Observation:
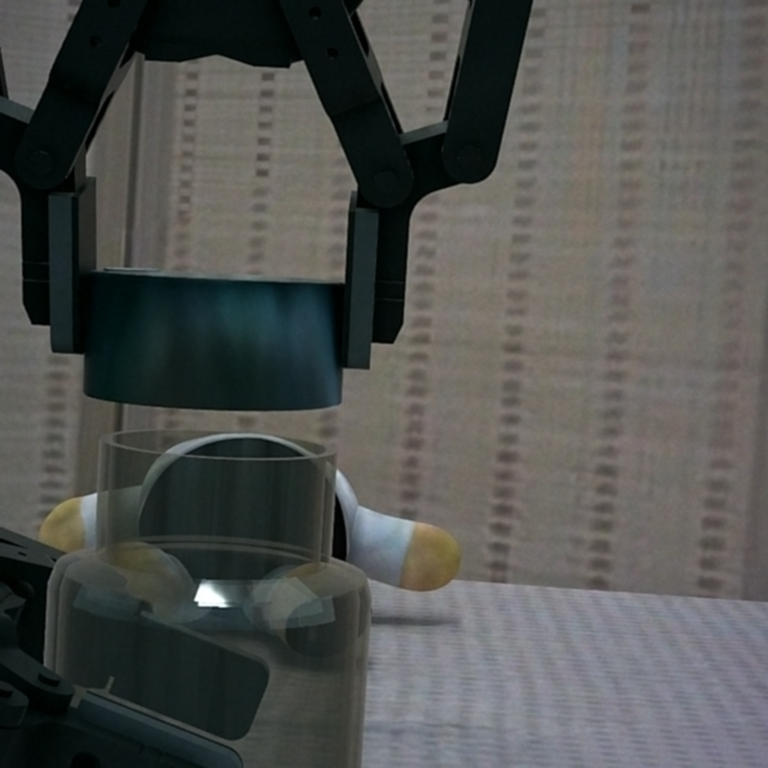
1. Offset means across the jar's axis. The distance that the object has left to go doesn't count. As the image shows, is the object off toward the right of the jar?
No

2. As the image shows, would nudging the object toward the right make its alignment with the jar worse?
No

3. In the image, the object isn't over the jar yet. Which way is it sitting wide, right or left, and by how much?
Left, 2.1 mm
